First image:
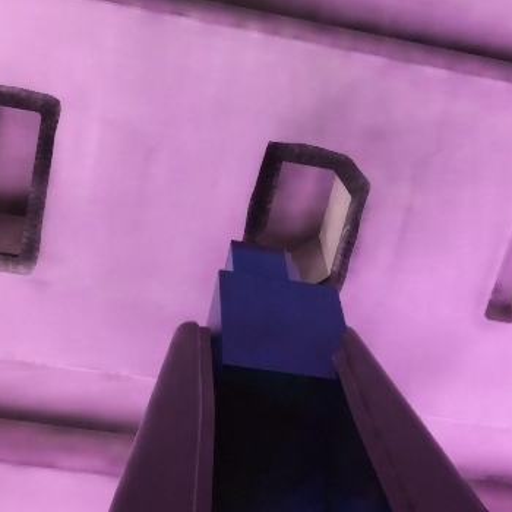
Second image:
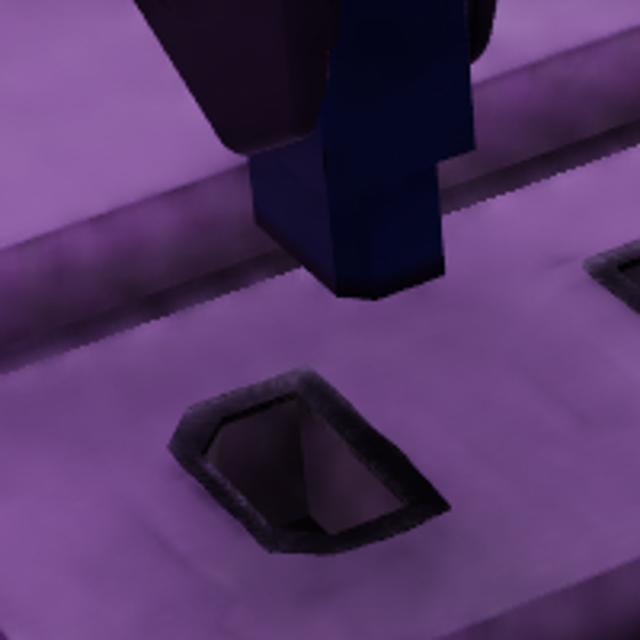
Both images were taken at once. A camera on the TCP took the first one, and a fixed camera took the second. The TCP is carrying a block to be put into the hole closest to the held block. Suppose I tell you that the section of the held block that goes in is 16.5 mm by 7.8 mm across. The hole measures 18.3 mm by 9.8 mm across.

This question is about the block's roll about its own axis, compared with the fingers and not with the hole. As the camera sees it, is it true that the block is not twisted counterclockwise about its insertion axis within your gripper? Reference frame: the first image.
Yes
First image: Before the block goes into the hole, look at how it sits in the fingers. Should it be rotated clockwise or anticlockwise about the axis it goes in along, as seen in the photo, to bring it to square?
It should be rotated anticlockwise.
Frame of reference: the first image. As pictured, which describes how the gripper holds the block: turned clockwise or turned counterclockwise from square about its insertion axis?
It's held turned clockwise from square.
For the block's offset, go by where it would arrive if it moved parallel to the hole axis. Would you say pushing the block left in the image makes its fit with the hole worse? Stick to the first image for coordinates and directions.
Yes
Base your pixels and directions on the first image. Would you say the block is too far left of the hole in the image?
Yes
